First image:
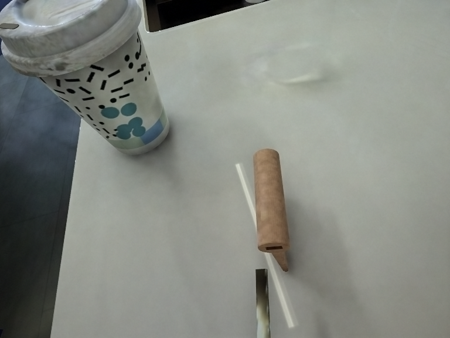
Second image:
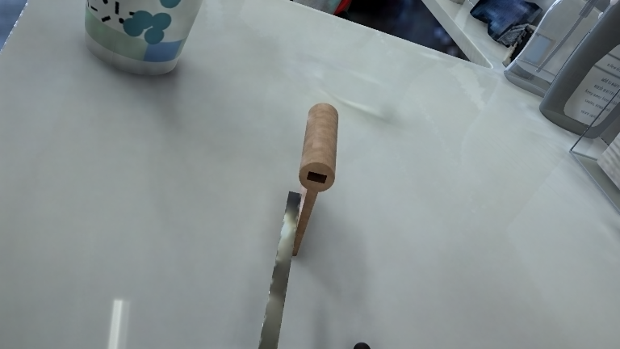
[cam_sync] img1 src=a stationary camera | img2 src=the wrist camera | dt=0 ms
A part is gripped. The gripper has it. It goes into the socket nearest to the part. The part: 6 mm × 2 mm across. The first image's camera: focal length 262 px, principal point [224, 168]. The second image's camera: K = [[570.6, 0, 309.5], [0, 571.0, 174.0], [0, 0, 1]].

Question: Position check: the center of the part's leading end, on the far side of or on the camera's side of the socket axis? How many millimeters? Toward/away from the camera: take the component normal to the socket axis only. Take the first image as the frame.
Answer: far side, 7 mm
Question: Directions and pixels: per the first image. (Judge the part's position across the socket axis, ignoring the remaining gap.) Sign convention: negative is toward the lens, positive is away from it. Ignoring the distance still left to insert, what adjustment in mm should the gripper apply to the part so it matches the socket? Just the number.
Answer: -7
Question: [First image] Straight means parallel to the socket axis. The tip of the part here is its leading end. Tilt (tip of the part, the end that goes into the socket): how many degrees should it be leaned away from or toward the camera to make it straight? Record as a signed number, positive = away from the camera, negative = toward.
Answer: -2°
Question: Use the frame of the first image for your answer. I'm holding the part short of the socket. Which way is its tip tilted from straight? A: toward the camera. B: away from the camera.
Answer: B
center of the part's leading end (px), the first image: [261, 269]
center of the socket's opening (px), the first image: [273, 248]
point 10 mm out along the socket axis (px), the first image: [275, 267]
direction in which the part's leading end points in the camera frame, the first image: [0.05, -0.80, 0.60]
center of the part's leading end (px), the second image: [295, 194]
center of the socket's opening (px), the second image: [316, 177]
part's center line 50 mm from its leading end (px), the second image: [282, 266]
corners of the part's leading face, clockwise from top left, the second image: [289, 190], [302, 193], [301, 197], [288, 194]
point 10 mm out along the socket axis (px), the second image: [315, 190]
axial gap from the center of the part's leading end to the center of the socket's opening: 9 mm
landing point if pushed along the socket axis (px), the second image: [296, 183]
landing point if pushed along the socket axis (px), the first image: [260, 252]
